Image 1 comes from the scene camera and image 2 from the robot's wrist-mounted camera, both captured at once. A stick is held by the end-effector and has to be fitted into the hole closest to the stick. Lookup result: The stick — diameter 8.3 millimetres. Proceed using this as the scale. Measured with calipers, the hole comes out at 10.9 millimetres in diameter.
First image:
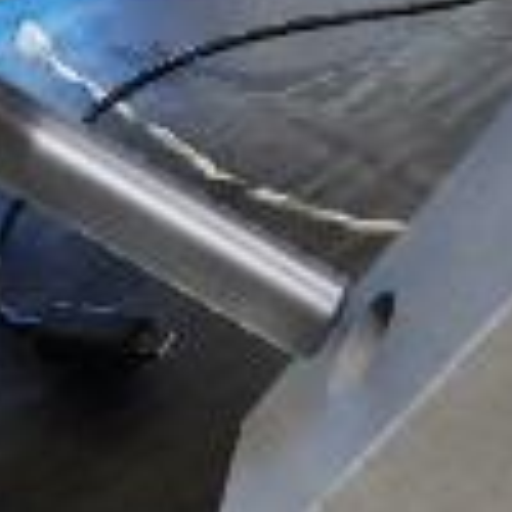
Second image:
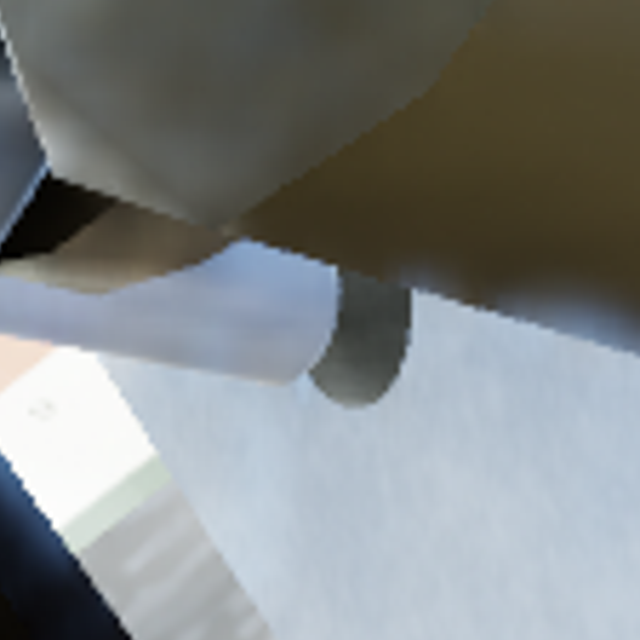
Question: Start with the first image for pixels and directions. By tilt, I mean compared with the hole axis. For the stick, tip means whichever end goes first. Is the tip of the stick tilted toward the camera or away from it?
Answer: toward

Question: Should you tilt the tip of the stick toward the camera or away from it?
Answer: away
